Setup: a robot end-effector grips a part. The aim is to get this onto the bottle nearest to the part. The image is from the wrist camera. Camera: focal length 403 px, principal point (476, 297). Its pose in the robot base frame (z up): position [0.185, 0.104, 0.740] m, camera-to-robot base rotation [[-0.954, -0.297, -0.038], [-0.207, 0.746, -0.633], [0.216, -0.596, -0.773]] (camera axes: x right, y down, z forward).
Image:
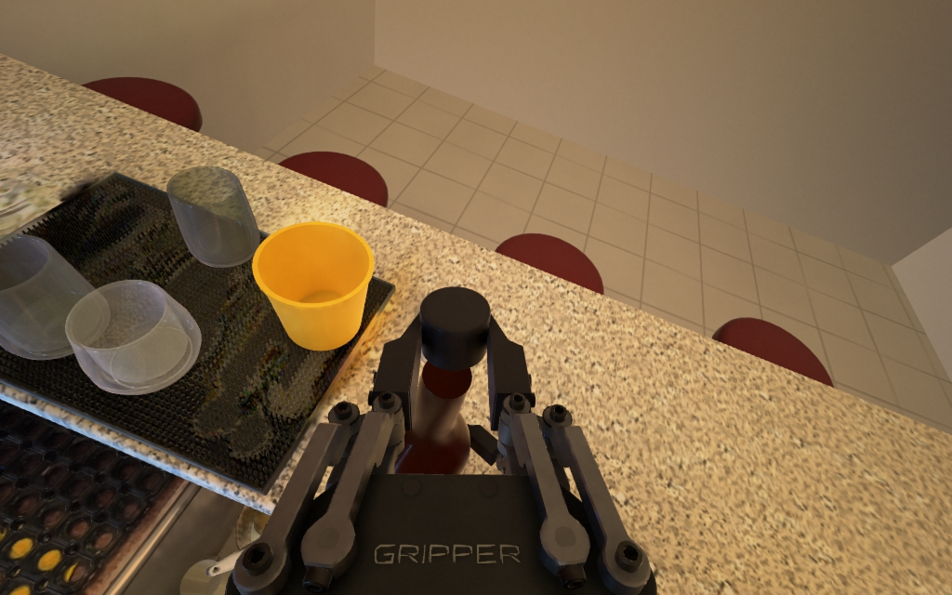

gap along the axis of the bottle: 37 mm

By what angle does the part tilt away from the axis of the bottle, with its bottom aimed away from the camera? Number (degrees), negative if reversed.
-11

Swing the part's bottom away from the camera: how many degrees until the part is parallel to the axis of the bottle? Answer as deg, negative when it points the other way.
11
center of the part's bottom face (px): (454, 345)
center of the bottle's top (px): (447, 374)

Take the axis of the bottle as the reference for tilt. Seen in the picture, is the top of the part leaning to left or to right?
left

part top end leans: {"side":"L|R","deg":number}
{"side":"L","deg":12}

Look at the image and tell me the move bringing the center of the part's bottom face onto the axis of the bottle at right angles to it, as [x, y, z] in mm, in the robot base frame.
[-2.0, -4.3, 0.0]

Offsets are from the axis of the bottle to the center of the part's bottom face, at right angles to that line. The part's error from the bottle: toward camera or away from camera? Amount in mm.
Toward camera, 4 mm.

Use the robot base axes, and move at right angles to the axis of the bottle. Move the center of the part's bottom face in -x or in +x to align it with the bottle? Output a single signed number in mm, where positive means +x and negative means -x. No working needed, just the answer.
-2

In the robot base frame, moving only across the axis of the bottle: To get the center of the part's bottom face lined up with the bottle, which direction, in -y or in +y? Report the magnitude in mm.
-y, 4 mm
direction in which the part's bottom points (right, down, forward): [-0.06, 0.78, 0.62]

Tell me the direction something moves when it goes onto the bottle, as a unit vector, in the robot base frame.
[0.00, 0.00, -1.00]

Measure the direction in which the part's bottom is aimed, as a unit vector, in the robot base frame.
[-0.20, 0.20, -0.96]
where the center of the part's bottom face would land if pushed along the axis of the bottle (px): (442, 380)
